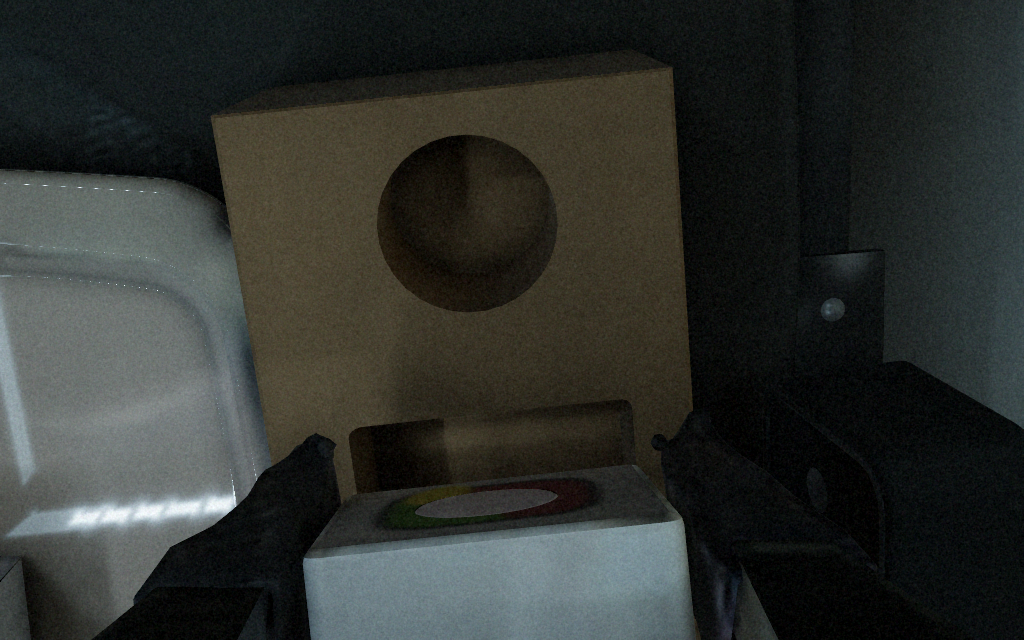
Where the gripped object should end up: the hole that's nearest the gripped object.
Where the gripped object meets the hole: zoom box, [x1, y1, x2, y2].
[230, 90, 780, 640]
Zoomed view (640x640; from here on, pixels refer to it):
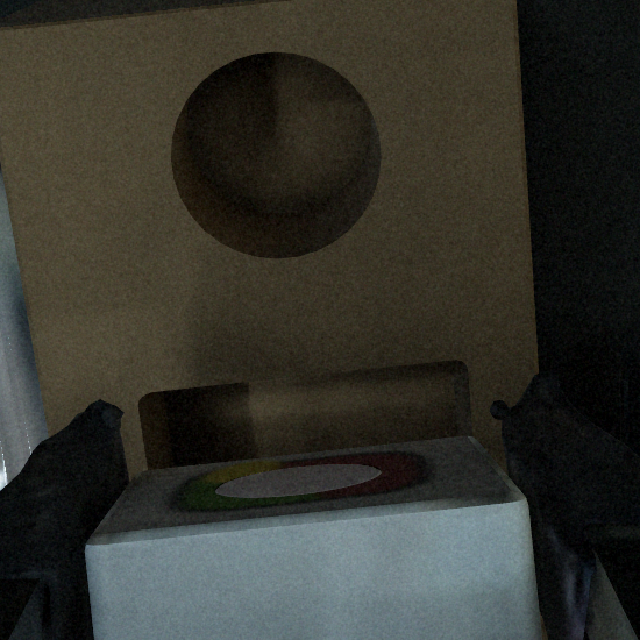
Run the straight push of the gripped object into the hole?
No. Swing the gripped object's tail end 15.3 degrees away from the camera, pivoting on its leading end. Then guide it straight in.
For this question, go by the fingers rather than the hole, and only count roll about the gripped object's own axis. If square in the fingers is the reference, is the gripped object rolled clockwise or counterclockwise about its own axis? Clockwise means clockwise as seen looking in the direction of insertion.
counterclockwise
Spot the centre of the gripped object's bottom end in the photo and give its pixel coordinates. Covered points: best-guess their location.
[315, 547]
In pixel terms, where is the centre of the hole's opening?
[311, 467]
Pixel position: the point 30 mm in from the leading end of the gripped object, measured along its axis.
[313, 627]
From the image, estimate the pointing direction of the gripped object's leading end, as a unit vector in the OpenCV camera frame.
[-0.01, -0.02, 1.00]
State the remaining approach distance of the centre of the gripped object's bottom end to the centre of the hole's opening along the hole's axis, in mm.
20.6 mm
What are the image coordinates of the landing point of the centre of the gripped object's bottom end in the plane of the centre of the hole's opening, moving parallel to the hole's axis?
[312, 466]
